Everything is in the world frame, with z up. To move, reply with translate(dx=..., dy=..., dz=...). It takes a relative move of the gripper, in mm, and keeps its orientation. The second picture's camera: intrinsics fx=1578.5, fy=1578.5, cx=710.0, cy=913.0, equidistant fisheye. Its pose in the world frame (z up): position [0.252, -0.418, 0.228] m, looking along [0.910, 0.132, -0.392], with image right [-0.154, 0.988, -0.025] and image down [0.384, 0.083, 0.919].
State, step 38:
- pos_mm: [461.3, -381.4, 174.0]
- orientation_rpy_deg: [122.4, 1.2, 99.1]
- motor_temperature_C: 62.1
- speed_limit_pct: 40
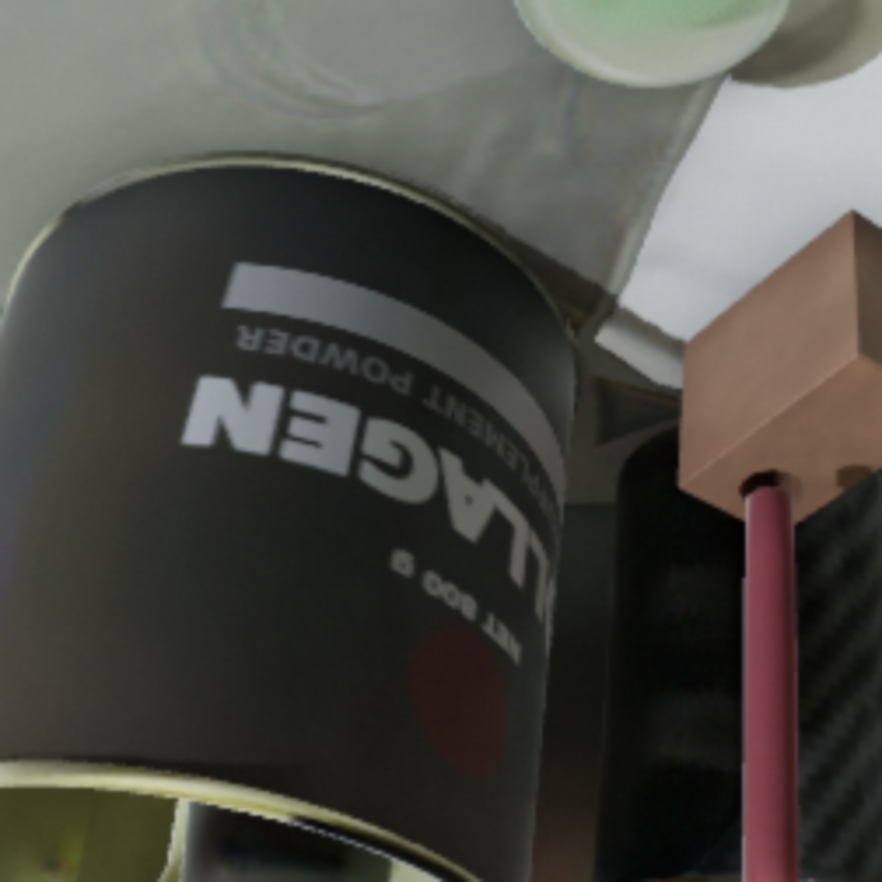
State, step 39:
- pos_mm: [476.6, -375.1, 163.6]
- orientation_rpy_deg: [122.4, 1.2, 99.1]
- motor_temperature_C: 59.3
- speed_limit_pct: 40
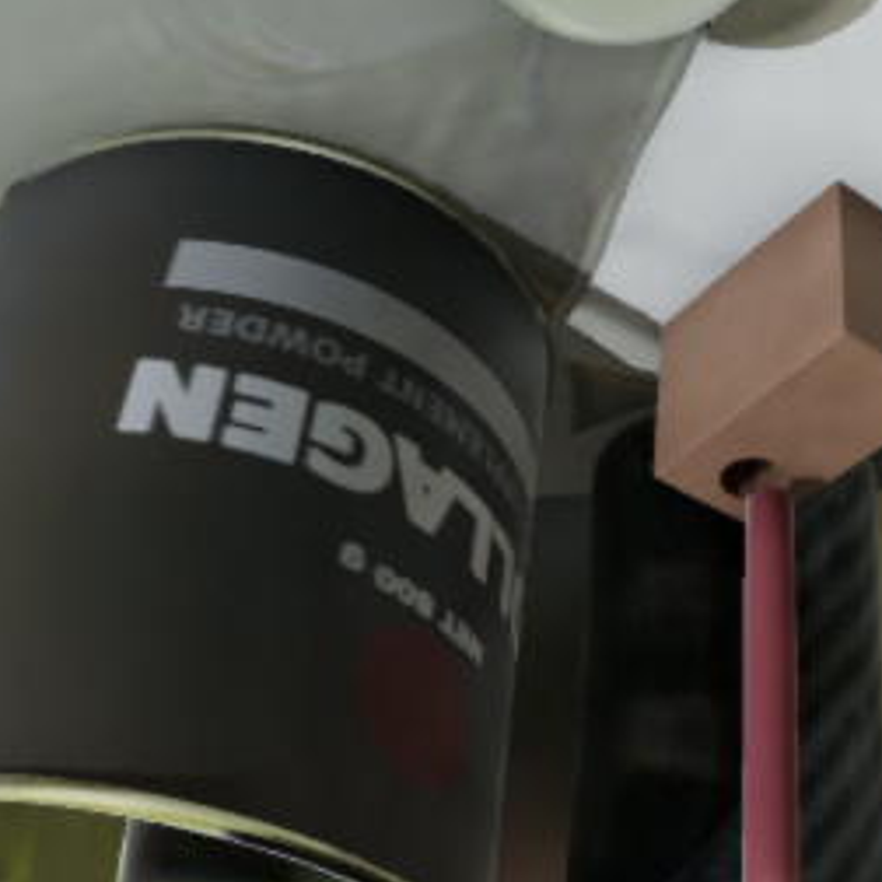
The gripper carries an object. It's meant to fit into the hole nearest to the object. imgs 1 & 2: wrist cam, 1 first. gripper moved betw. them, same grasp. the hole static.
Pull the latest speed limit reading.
40%
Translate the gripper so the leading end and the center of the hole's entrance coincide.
translate(dx=3.5, dy=-2.2, dz=-6.7)
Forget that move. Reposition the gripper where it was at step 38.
translate(dx=-15.3, dy=-6.3, dz=10.4)
